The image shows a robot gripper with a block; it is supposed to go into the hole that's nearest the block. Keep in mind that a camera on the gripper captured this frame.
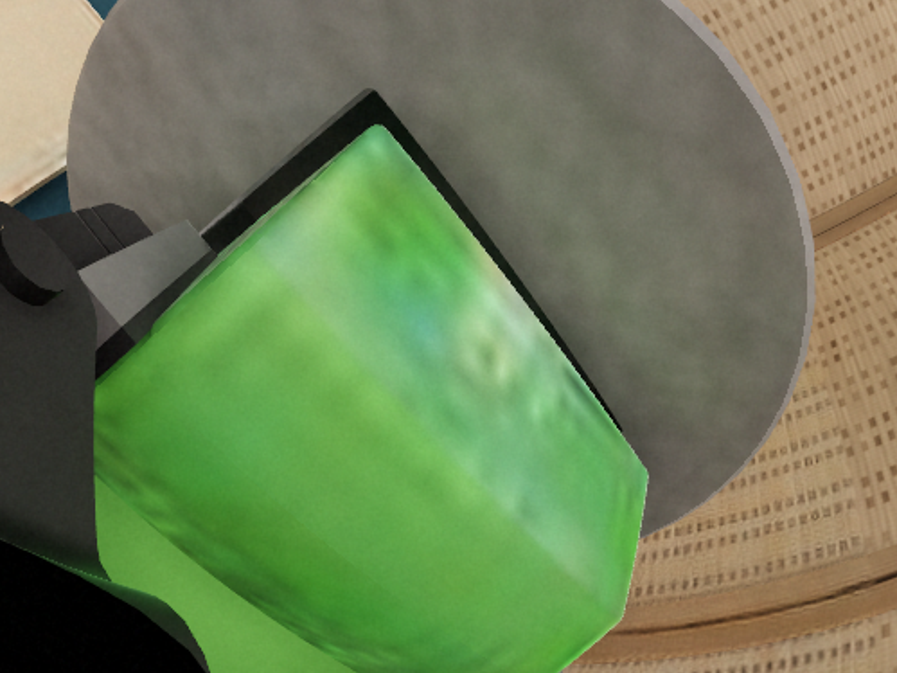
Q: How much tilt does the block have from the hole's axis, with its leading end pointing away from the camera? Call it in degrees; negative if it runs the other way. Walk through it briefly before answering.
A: If it were straight, the block would be seen about 51° from end-on
It's seen about 55° from end-on
Its back end leans 55 - 51 = 4° away from the camera, so its leading end points towards the camera
Answer: -4
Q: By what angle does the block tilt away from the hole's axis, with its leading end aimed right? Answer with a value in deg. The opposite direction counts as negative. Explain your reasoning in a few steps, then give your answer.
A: Leading end at [380, 386]
30 mm back along its center line: [281, 549]
If it were straight, that would be at [287, 549]
The difference has a component of 4.7 px left
At about 8.11 px/mm, that's 4.7 / 8.11 = 0.6 mm
Its back end leans asin(0.6 / 30) = 1° that way, so its leading end points right
Answer: 1
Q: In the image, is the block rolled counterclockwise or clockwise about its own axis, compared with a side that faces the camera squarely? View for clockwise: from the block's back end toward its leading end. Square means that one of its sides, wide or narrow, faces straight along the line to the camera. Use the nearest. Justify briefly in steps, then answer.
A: Across its leading end, its midline runs from [241, 233] to [491, 500]
Square to the camera, that would run from [214, 287] to [552, 477]
So it's rolled about 28° clockwise
Answer: Clockwise
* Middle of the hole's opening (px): [362, 353]
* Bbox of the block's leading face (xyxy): [165, 117, 651, 511]
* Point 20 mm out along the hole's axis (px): [305, 445]
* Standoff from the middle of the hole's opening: 5.0 mm
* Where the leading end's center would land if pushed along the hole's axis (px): [392, 365]
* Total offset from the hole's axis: 5.2 mm
